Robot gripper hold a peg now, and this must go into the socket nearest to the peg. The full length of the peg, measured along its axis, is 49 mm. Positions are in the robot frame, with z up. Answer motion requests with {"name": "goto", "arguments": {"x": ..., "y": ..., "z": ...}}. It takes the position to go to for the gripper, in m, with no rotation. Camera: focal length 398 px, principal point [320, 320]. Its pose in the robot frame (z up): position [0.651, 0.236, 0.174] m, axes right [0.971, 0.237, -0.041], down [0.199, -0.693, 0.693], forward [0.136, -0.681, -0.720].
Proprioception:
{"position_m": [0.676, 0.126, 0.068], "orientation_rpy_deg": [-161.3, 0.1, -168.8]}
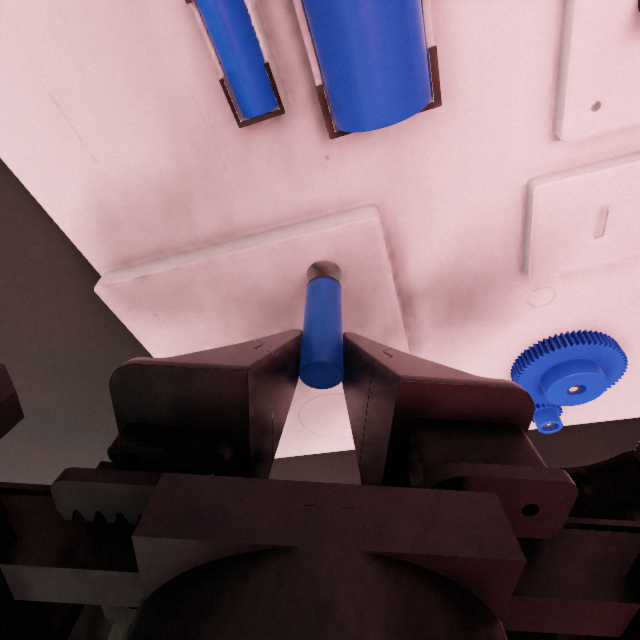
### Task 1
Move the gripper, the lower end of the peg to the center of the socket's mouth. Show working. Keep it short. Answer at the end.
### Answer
Now at [0.676, 0.126, 0.068]
Move by [0.001, -0.005, -0.016]
x: 0.676 + 0.001 = 0.677
y: 0.126 - 0.005 = 0.121
z: 0.068 - 0.016 = 0.052
Answer: {"name": "goto", "arguments": {"x": 0.677, "y": 0.121, "z": 0.052}}

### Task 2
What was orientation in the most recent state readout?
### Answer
[-161.3, 0.1, -168.8]

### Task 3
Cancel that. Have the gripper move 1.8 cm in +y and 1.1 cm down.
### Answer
{"name": "goto", "arguments": {"x": 0.676, "y": 0.144, "z": 0.057}}
